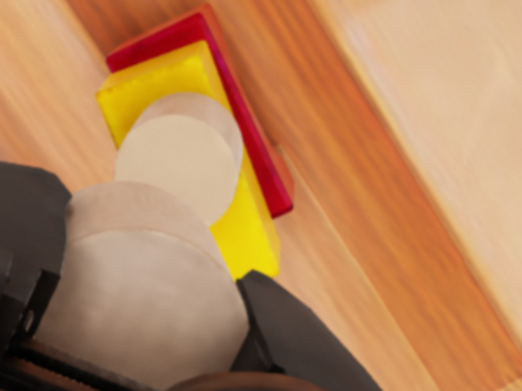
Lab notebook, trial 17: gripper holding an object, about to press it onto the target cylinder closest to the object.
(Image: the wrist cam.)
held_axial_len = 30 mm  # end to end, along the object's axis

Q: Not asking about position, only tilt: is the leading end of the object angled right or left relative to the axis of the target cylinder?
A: left
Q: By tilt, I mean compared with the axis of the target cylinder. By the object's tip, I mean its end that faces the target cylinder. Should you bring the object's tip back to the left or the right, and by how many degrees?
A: The right, 10°
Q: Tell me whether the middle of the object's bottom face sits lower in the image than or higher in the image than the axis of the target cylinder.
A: higher
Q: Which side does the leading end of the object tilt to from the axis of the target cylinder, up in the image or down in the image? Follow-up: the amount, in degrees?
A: down, 3 degrees
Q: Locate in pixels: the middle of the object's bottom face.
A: (121, 279)
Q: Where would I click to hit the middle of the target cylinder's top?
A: (175, 176)
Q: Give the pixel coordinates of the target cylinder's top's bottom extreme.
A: (175, 236)
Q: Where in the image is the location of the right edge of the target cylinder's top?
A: (238, 177)
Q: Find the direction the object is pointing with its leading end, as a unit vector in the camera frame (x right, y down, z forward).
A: [-0.10, -0.30, 0.95]
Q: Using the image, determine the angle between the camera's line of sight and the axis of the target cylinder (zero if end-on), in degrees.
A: 15 degrees
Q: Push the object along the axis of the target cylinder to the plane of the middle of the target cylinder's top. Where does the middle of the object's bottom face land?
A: (185, 136)
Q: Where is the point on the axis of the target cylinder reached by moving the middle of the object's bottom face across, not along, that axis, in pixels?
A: (107, 337)
